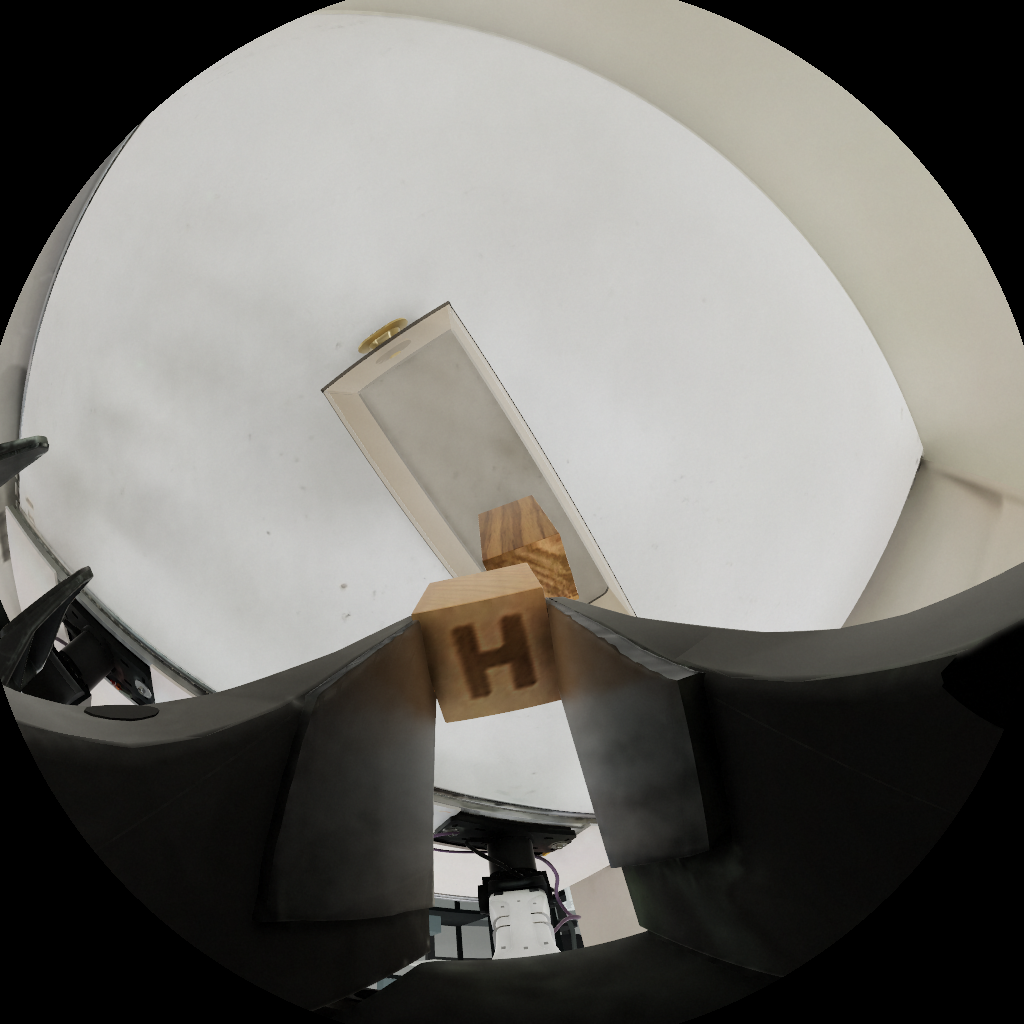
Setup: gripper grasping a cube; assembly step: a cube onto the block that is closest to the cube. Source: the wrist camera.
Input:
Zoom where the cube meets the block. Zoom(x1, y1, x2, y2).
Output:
zoom(260, 430, 640, 810)
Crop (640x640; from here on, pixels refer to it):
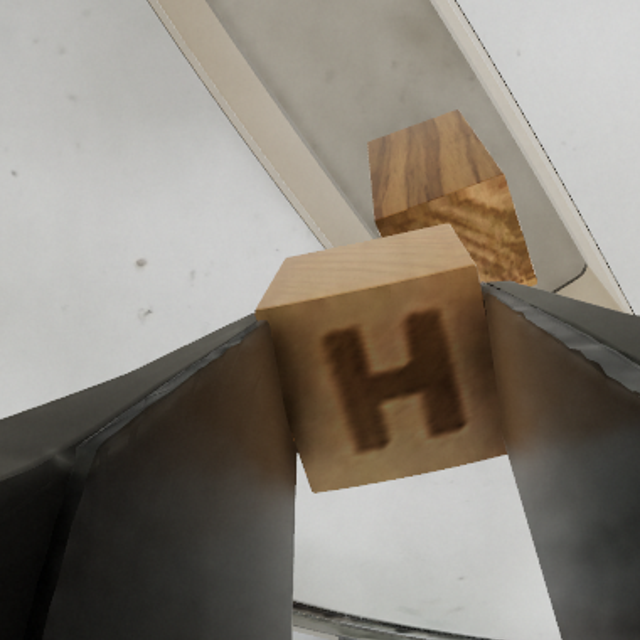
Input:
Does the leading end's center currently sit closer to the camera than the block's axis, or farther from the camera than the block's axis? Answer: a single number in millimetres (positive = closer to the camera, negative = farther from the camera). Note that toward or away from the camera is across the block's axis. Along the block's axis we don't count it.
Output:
5
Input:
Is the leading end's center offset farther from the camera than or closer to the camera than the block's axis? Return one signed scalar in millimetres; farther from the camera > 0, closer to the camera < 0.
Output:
-5
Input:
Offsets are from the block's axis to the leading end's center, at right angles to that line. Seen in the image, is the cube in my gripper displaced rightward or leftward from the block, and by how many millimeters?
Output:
Leftward, 17 mm
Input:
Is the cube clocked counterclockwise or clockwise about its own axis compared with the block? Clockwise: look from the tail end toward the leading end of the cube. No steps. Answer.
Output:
clockwise
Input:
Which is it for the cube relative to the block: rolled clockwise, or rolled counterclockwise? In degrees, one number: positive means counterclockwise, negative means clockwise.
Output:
-8.4
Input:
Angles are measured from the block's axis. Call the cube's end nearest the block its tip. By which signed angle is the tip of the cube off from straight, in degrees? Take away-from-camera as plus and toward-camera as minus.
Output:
+13.6°
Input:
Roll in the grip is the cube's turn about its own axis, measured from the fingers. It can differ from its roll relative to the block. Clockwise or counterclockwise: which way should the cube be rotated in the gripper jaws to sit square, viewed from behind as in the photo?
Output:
Clockwise
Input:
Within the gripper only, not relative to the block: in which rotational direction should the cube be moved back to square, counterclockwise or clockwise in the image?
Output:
Clockwise
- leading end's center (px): (385, 318)
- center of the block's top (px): (460, 255)
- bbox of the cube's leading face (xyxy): [284, 221, 480, 405]
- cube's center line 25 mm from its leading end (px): (388, 376)
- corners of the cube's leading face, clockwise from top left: (284, 257), (449, 221), (480, 373), (325, 405)
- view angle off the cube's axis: 19.3°
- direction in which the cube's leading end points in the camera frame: [-0.08, -0.05, 1.00]
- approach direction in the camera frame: [-0.11, -0.28, 0.95]
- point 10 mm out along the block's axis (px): (468, 277)
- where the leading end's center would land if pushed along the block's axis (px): (378, 254)
